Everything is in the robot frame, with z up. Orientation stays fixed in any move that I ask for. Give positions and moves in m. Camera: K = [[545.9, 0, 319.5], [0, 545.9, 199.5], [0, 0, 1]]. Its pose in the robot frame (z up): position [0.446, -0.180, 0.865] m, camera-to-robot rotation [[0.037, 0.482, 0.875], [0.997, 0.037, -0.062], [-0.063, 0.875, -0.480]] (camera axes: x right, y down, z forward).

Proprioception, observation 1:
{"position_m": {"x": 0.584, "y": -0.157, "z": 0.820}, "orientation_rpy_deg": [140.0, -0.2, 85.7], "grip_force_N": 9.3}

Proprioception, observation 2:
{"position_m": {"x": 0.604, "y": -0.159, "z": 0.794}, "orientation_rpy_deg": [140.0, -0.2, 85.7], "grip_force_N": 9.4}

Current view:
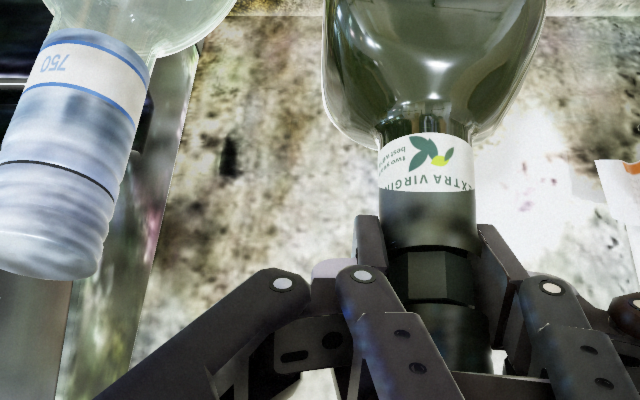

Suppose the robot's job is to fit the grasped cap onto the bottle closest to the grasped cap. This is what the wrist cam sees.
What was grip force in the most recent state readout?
9.4 N

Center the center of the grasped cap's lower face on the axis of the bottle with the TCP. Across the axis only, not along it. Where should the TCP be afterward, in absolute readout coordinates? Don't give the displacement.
{"x": 0.607, "y": -0.158, "z": 0.794}

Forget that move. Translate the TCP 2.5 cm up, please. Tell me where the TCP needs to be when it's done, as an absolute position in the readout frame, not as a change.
{"x": 0.604, "y": -0.159, "z": 0.819}

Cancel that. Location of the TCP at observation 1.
{"x": 0.584, "y": -0.157, "z": 0.820}

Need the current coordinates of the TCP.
{"x": 0.604, "y": -0.159, "z": 0.794}
